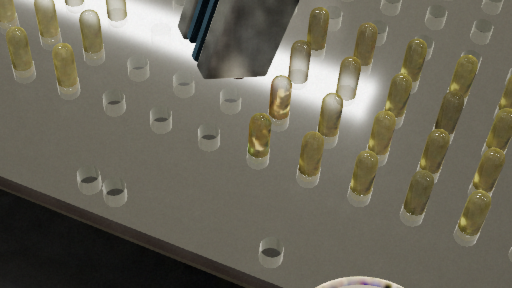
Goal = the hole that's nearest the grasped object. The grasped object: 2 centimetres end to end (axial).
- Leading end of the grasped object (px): x=236, y=76
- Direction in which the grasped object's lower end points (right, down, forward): [-0.18, 0.65, 0.74]
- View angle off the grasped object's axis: 46°
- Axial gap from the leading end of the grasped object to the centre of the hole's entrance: 8.0 mm
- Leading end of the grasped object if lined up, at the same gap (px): x=231, y=76
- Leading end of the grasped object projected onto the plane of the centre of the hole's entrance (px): x=235, y=94
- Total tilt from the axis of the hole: 9°
